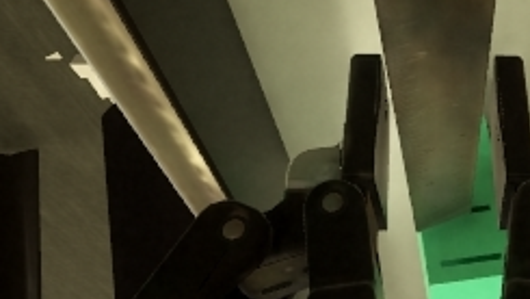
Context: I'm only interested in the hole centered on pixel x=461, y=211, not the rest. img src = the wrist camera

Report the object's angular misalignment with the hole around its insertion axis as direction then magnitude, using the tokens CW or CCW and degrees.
CCW 13
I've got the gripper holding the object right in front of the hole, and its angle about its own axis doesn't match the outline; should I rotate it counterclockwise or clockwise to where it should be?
Rotate it 13° clockwise.
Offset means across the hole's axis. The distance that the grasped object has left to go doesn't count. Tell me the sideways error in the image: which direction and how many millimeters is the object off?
Left, 8.0 mm
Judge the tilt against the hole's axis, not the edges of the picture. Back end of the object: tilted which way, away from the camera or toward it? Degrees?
Toward the camera, 16°
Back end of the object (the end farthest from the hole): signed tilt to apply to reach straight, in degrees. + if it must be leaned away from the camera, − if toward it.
16°
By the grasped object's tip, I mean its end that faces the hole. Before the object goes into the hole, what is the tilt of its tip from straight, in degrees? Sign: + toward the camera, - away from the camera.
-16°
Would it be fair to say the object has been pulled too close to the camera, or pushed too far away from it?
pulled
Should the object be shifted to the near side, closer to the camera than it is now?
No
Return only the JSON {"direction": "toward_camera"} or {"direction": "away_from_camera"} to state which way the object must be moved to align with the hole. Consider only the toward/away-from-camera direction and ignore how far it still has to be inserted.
{"direction": "away_from_camera"}
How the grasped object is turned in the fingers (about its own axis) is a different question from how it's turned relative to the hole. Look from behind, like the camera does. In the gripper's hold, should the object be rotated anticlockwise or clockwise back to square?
It should be rotated clockwise by 21 degrees.
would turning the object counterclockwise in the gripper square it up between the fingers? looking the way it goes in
no
